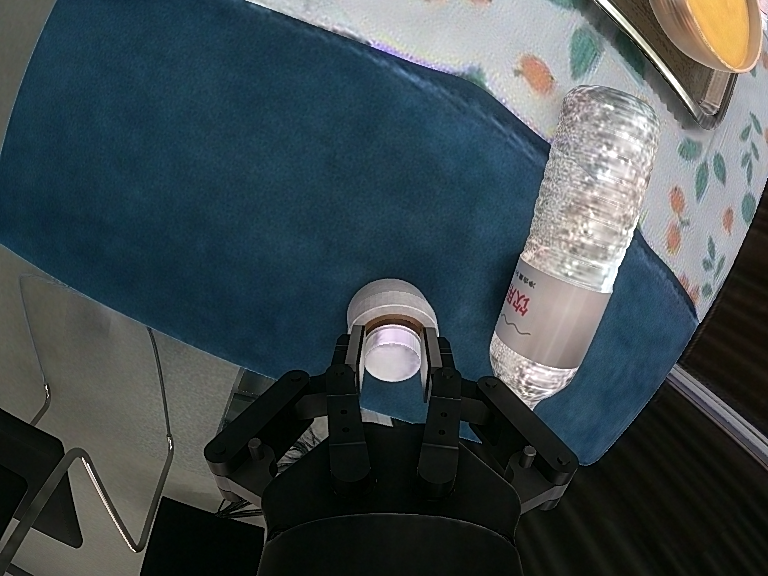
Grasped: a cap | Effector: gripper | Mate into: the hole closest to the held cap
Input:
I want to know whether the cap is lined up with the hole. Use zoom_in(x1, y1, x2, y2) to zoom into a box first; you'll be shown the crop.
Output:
zoom_in(350, 280, 450, 380)
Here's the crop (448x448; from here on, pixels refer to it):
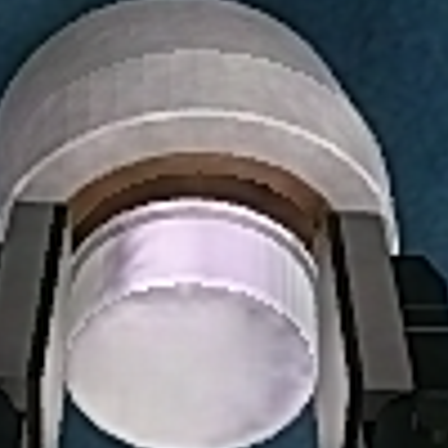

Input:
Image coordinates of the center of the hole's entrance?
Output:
[193, 270]

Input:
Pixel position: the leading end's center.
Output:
[192, 295]

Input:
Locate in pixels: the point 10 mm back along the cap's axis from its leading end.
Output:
[191, 353]

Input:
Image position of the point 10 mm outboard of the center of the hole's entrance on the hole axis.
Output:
[196, 328]

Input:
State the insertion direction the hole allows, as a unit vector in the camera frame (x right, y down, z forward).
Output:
[-0.02, -0.61, 0.79]

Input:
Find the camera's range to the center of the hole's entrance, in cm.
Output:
21.9 cm

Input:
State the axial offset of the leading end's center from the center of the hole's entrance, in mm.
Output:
6.0 mm

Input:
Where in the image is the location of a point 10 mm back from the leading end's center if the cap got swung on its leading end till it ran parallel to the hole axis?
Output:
[195, 356]

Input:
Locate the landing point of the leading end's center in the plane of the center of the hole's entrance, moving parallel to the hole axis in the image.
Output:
[190, 260]

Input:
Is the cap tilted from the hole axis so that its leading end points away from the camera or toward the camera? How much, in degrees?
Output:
Away, 3°

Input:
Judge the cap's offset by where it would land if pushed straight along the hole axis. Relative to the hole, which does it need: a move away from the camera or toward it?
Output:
away

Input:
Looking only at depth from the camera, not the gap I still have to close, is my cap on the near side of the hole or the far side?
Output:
It's on the near side.

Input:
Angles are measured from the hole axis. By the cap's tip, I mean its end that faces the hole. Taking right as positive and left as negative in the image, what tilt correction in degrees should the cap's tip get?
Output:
-3°

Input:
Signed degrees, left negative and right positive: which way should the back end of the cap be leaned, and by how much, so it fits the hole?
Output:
+3°

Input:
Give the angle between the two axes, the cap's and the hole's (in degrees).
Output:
4°
